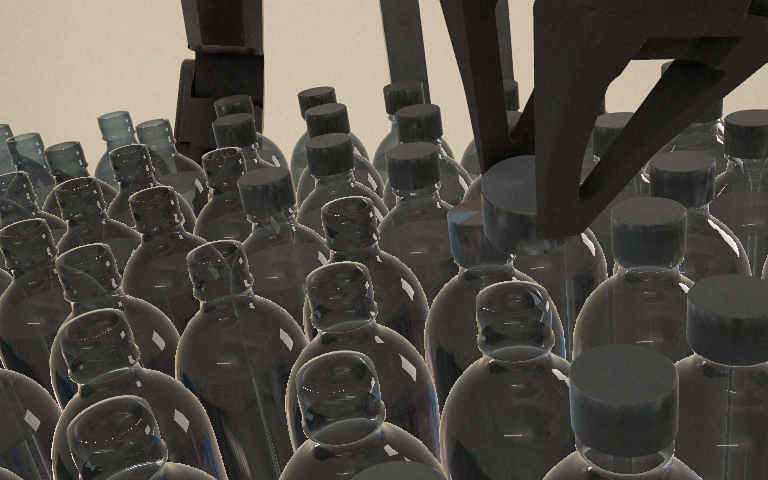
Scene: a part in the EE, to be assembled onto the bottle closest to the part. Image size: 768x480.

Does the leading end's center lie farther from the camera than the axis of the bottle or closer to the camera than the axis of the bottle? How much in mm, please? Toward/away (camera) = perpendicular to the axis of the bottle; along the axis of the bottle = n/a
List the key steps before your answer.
Leading end at (528, 224), bottle at (512, 297)
Gap along the axis ≈ 29.2 mm
Pushed straight on, it lands at (534, 305)
Its miss has a component of 9.1 px closer to the camera
Scale that way ≈ 1.5 px/mm
Offset = 9.1 / 1.5 = 6.1 mm
So: closer, 6.1 mm
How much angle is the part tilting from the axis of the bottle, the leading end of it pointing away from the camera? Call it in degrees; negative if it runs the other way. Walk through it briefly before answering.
Leading end at (528, 224)
10 mm back along its center line: (527, 200)
If it were straight, that would be at (526, 195)
The difference has a component of 3.7 px closer to the camera
At about 1.24 px/mm, that's 3.7 / 1.24 = 3.0 mm
Its upper end leans asin(3.0 / 10) = 17° that way, so its leading end points farther from the camera
So: 17
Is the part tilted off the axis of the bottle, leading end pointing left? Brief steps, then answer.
Leading end at (528, 224)
10 mm back along its center line: (527, 200)
If it were straight, that would be at (526, 195)
The difference has a component of 0.9 px right
At about 3.32 px/mm, that's 0.9 / 3.32 = 0.3 mm
Its upper end leans asin(0.3 / 10) = 2° that way, so its leading end points left
So: yes
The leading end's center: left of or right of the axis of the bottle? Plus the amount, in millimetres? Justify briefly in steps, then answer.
Leading end at (528, 224), bottle at (512, 297)
Gap along the axis ≈ 29.2 mm
Pushed straight on, it lands at (534, 305)
Its miss has a component of 21.3 px right
Scale that way ≈ 3.05 px/mm
Offset = 21.3 / 3.05 = 7.0 mm
So: right, 7.0 mm
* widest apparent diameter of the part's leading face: 91 px
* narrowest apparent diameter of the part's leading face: 59 px
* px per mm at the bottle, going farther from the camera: 1.5
